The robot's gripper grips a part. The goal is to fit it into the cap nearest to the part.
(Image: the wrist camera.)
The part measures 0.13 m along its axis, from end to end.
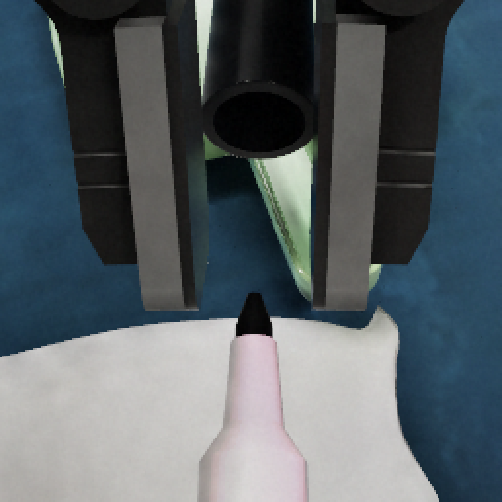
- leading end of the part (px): (254, 295)
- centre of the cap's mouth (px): (259, 123)
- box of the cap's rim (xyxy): [213, 91, 305, 152]
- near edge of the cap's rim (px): (260, 91)
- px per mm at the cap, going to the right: 7.5
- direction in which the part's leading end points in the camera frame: [0.01, -0.95, 0.30]
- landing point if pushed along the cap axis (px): (260, 96)
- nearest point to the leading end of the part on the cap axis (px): (253, 318)
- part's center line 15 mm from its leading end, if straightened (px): (250, 414)

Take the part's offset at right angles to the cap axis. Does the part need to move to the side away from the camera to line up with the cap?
Yes

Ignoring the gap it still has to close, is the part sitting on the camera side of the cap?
Yes

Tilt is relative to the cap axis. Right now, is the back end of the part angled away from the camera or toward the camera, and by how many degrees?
Away from the camera, 7 degrees

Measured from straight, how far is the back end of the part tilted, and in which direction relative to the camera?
7°, away from the camera
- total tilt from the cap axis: 7°
